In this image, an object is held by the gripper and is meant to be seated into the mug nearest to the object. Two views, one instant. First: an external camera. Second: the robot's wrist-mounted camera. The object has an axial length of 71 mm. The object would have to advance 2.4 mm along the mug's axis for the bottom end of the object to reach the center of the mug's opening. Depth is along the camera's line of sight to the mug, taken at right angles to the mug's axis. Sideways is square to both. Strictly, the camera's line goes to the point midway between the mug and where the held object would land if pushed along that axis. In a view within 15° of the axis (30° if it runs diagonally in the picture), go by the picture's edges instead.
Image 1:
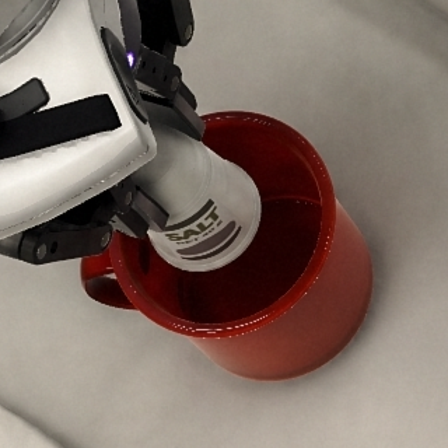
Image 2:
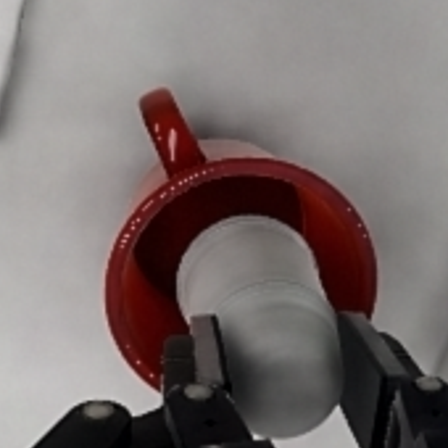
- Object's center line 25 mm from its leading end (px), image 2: [260, 314]
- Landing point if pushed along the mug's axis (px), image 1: [206, 217]
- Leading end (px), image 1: [204, 215]
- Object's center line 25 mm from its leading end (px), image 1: [183, 193]
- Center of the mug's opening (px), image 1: [220, 220]
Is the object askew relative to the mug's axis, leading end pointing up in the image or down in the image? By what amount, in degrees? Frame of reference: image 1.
0°
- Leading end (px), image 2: [247, 283]
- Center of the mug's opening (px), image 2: [246, 297]
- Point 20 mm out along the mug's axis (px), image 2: [256, 322]
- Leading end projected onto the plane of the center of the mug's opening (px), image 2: [246, 281]
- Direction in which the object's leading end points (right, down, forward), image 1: [0.34, 0.34, 0.88]
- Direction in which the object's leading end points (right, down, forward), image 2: [-0.02, -0.36, 0.93]
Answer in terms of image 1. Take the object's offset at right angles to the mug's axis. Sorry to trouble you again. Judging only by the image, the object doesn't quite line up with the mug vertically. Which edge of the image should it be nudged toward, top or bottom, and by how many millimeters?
Bottom, 2.0 mm
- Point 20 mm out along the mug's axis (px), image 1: [204, 203]
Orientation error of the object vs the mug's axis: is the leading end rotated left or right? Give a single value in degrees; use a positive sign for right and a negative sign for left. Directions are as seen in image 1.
1
